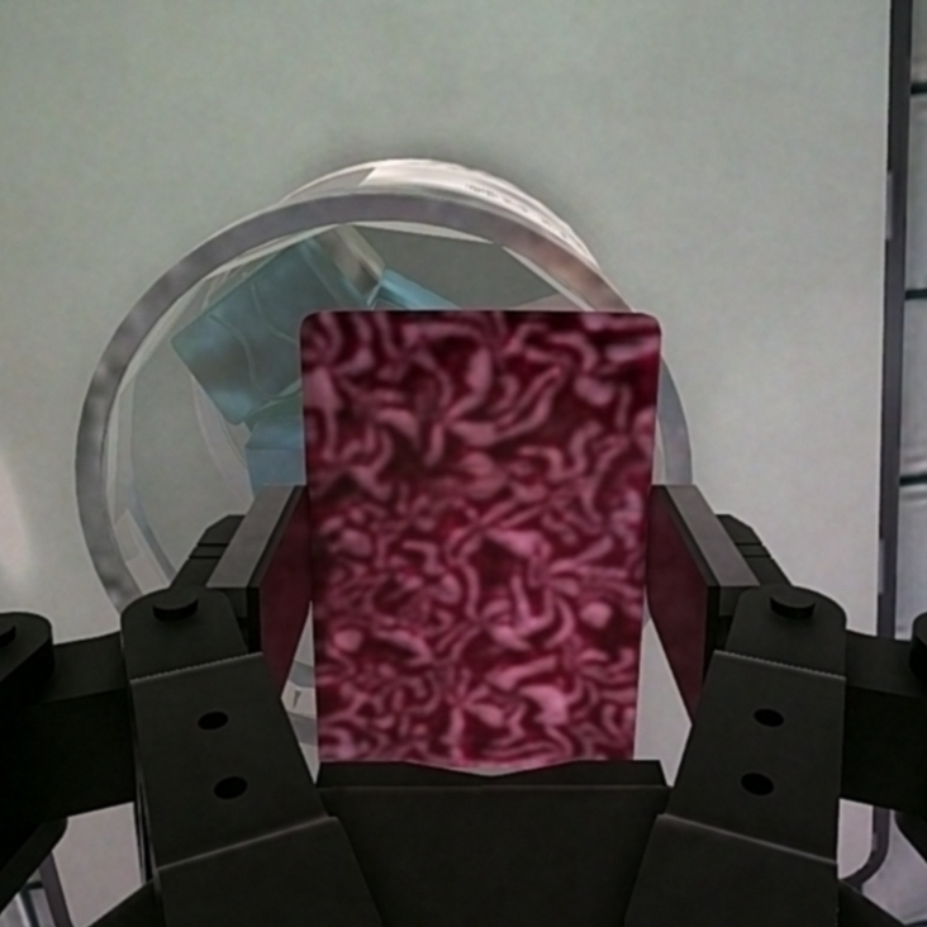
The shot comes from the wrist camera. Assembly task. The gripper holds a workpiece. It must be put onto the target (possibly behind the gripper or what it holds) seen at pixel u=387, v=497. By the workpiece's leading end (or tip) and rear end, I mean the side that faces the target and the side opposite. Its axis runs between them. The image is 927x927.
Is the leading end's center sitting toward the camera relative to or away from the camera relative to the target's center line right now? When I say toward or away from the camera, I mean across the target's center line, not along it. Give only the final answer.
Away
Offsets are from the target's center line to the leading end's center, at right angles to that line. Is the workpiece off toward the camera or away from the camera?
away from the camera
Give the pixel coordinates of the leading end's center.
[475, 554]
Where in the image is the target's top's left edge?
[73, 481]
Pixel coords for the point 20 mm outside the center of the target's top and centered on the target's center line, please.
[376, 561]
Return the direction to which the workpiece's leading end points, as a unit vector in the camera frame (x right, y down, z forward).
[-0.02, -0.28, 0.96]
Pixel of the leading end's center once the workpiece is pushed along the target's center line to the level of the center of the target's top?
[475, 551]
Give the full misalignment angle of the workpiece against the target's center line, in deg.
1°
